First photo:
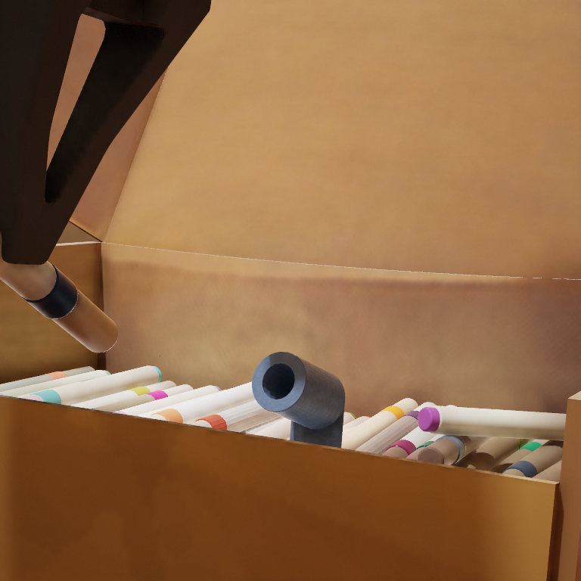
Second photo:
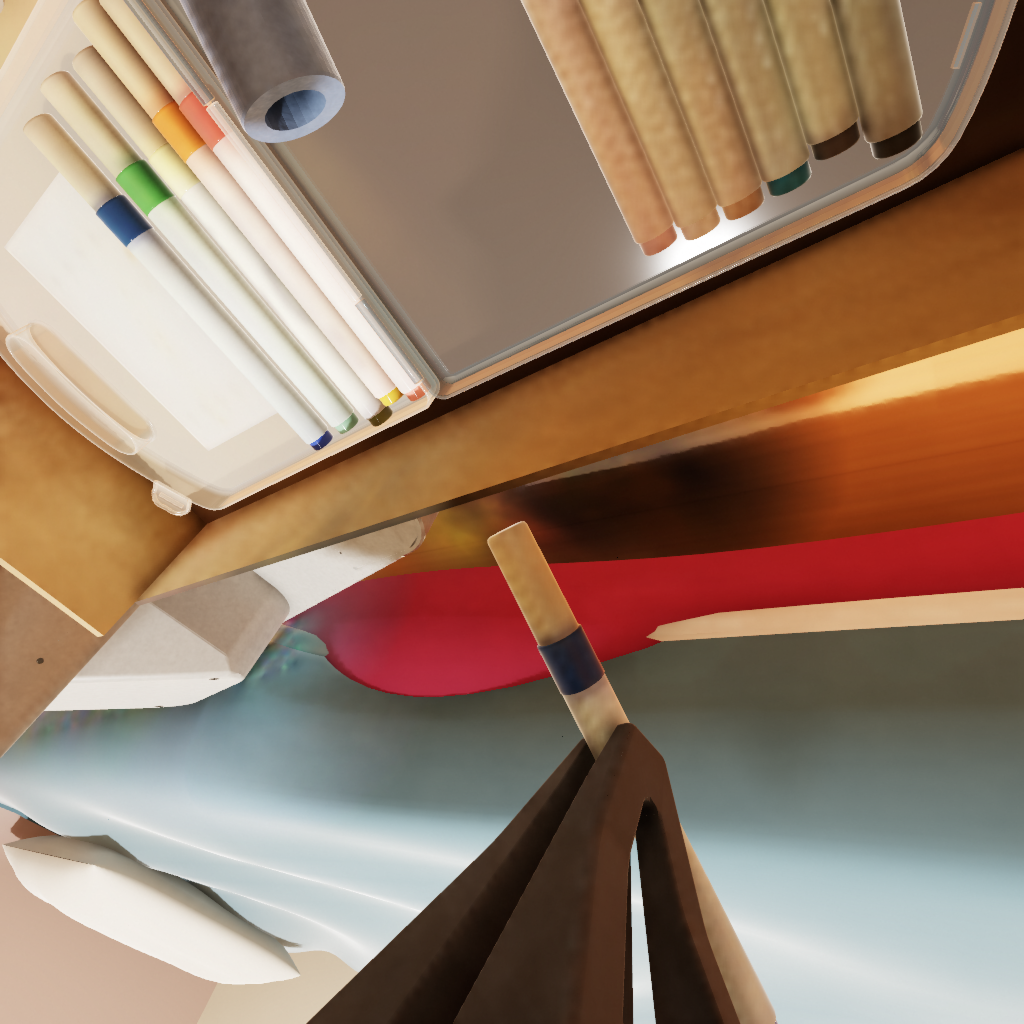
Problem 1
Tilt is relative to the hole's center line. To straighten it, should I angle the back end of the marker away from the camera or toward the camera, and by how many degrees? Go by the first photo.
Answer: Away from the camera, 6 degrees

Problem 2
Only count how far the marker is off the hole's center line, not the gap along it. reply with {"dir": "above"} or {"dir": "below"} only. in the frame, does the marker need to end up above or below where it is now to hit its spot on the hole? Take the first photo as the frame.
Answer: {"dir": "above"}

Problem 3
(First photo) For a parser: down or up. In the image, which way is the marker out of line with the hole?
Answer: down

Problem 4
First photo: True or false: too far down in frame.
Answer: True

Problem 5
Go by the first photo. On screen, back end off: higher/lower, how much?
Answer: Higher, 9°

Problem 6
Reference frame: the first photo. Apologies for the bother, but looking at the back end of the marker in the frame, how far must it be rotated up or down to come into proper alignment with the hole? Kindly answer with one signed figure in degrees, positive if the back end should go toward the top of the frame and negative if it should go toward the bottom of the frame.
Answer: -9°

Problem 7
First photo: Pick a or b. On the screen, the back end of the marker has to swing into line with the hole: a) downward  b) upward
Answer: a

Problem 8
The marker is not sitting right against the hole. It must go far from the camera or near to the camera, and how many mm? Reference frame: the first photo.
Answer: Near to the camera, by 2.1 mm.

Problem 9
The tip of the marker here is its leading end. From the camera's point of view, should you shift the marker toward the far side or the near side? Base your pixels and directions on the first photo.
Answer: The near side

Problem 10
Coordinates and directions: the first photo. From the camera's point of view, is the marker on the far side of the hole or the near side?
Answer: The far side
